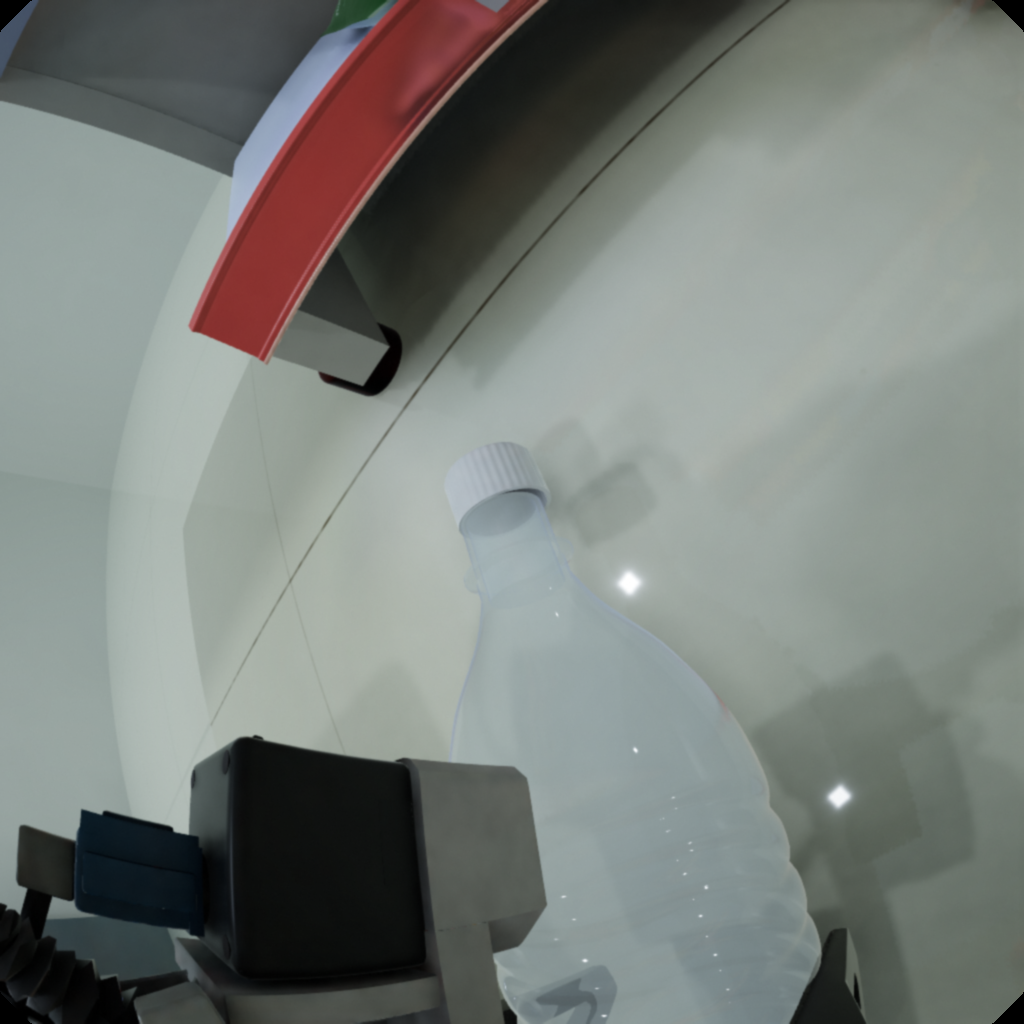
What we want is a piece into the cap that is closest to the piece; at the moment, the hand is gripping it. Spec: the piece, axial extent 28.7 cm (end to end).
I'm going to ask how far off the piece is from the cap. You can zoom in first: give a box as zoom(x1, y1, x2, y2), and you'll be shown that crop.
zoom(330, 440, 710, 820)
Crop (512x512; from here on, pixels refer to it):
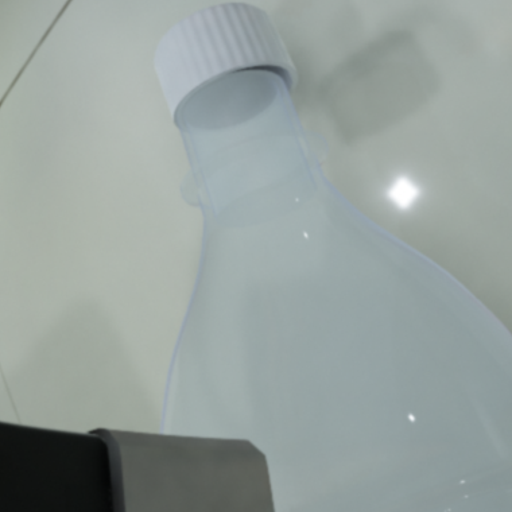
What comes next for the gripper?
Swing the piece's tail end 2 degrees to the right and 3 degrees away from the viewer, pivoting on its leading end. Move the piece 1.4 mm to the right and 3.6 mm away from the viewer. Then slide it straight in.
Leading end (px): [231, 103]
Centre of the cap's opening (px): [236, 100]
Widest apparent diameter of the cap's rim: 120 px
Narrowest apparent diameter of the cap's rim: 52 px
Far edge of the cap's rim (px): [245, 122]
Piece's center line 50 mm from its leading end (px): [307, 319]
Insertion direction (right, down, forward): [-0.35, -0.83, 0.43]
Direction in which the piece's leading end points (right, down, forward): [-0.30, -0.83, 0.48]
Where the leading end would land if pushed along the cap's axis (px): [228, 96]
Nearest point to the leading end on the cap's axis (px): [239, 107]
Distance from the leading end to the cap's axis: 3.8 mm
